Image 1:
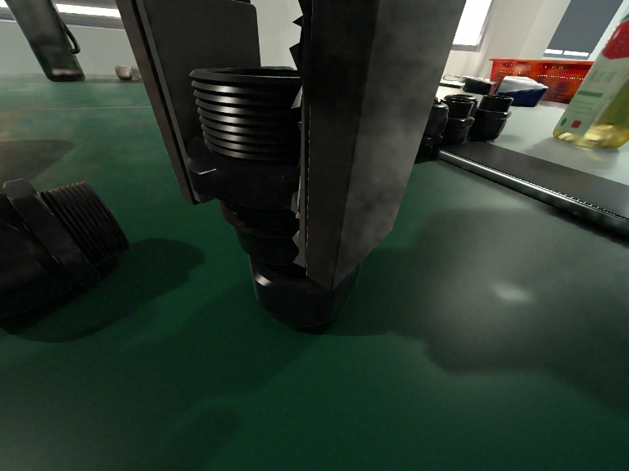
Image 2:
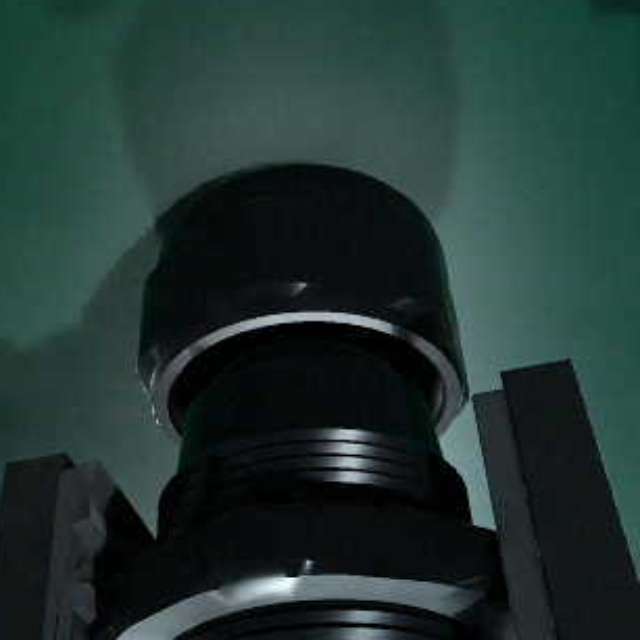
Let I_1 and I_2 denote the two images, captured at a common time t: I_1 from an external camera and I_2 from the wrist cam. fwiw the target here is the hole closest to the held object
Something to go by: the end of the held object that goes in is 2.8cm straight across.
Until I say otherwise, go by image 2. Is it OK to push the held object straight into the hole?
No. Move the held object 8.5 mm away from the camera. Then guide it straight in.
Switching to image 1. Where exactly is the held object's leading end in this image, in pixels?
[283, 243]
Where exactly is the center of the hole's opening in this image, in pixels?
[304, 242]
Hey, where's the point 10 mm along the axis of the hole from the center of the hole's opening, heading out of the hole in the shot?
[304, 218]
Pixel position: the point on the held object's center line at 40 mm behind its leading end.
[275, 102]
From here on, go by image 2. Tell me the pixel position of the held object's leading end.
[304, 392]
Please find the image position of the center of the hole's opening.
[306, 407]
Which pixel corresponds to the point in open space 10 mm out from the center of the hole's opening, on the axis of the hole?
[310, 479]
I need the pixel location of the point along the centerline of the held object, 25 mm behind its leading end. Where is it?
[318, 603]
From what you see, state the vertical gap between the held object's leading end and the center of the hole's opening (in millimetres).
3.7 mm
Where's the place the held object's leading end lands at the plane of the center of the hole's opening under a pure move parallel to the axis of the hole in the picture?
[303, 366]
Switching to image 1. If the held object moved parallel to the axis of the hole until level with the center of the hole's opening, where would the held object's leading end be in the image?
[283, 251]
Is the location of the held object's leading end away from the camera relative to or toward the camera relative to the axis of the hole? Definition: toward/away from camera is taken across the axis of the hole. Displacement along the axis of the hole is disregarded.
Toward
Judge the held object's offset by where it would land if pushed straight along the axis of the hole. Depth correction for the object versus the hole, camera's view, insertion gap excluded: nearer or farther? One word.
farther
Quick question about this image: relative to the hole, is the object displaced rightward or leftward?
It's displaced leftward.
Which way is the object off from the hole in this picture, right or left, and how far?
Left, 7.0 mm
